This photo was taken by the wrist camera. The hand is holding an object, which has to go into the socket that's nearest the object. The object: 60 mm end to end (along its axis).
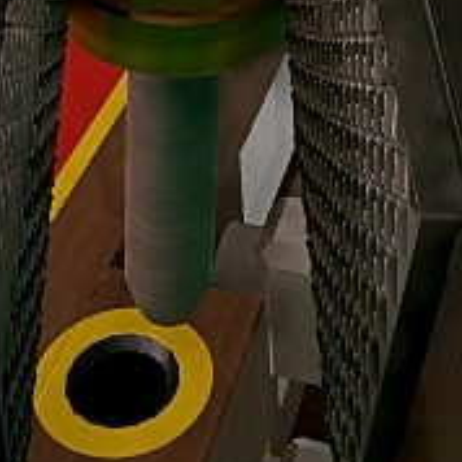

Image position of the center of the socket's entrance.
(122, 377)

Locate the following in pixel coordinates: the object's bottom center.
(168, 306)

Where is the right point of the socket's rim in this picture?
(173, 369)

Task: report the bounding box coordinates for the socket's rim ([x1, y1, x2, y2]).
[73, 338, 172, 420]

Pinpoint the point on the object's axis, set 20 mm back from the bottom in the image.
(174, 67)

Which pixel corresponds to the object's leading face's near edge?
(172, 334)

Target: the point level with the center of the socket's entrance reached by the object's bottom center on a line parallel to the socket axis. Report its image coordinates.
(174, 375)

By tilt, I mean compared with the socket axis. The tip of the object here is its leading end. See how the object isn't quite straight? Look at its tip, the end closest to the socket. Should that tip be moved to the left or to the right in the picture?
Right

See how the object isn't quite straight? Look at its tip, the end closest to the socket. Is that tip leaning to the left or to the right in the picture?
Left

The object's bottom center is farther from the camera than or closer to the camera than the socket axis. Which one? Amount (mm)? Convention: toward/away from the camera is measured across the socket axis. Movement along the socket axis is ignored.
closer, 1 mm

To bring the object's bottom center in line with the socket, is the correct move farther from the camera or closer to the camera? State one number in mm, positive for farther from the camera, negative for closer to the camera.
+1

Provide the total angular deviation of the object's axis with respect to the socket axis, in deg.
5.3 degrees
